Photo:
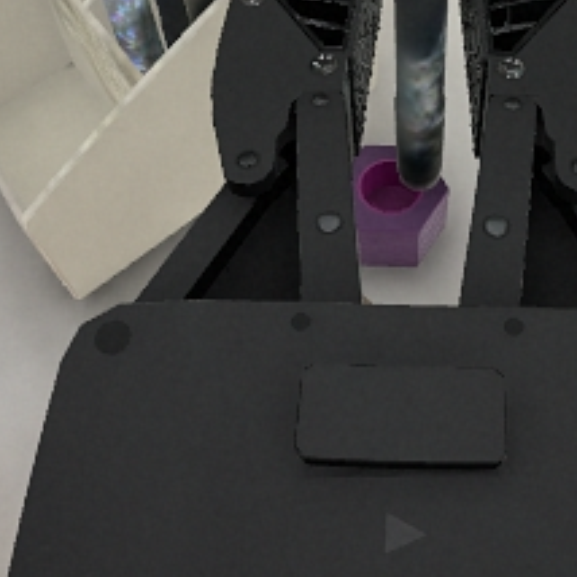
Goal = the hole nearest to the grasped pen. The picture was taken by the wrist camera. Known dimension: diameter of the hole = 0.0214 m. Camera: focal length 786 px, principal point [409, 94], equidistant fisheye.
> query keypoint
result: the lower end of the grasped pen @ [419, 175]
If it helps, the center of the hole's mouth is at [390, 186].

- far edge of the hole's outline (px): [391, 161]
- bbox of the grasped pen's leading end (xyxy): [399, 159, 439, 192]
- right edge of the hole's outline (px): [421, 186]
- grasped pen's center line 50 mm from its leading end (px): [420, 83]
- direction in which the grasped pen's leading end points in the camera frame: [0.00, 0.64, 0.77]
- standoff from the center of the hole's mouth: 1.2 mm
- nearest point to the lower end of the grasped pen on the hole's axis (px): [390, 184]
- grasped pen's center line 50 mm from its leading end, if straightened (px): [423, 83]
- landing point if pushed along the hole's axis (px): [419, 177]
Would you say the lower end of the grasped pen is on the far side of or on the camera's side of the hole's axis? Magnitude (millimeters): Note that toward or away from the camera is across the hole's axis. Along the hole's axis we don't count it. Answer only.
far side, 4.0 mm
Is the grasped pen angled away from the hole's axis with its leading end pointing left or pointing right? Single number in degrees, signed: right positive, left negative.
+1
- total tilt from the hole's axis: 1 degree
